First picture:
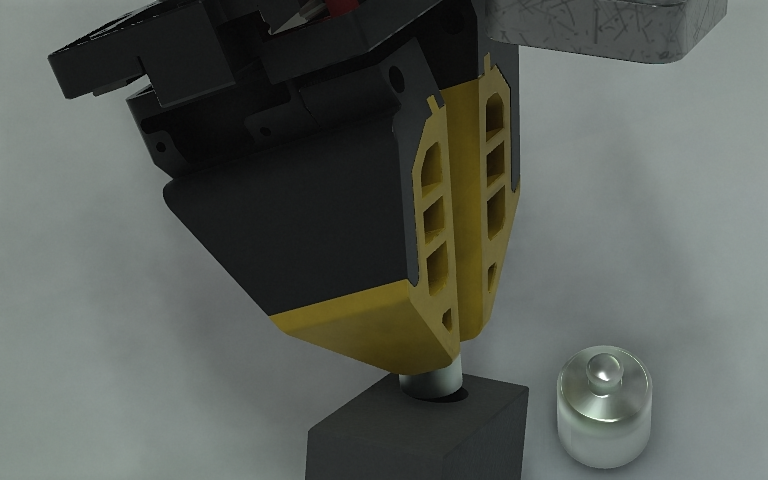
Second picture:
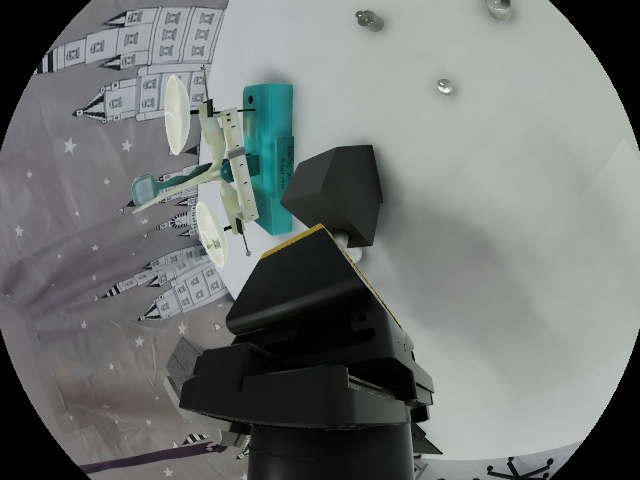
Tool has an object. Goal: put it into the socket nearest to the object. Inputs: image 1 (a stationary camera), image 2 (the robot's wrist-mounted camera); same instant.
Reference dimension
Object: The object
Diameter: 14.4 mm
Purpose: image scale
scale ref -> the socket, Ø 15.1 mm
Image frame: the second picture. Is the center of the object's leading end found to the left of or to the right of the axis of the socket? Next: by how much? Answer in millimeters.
left, 1.8 mm
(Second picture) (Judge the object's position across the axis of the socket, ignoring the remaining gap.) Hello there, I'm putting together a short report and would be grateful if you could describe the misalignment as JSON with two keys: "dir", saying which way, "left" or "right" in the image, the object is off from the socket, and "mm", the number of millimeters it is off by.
{"dir": "left", "mm": 1.8}
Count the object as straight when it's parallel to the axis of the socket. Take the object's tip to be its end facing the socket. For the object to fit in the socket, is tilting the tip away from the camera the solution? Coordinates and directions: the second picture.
No
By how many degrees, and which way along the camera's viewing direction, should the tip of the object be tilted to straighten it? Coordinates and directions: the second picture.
10° toward the camera
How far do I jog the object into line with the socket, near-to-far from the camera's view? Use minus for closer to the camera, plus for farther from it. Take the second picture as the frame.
+2.2 mm
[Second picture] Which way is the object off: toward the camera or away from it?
Toward the camera, 2.2 mm.
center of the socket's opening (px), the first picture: [436, 391]
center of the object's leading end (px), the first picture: [431, 386]
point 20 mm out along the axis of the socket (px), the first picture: [442, 309]
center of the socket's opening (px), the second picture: [340, 235]
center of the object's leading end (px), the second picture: [337, 235]
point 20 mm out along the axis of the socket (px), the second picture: [332, 264]
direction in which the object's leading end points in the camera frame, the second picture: [0.27, -0.76, 0.59]
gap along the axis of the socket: 2.0 mm
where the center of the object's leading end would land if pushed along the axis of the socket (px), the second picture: [338, 232]
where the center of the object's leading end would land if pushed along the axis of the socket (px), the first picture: [430, 394]
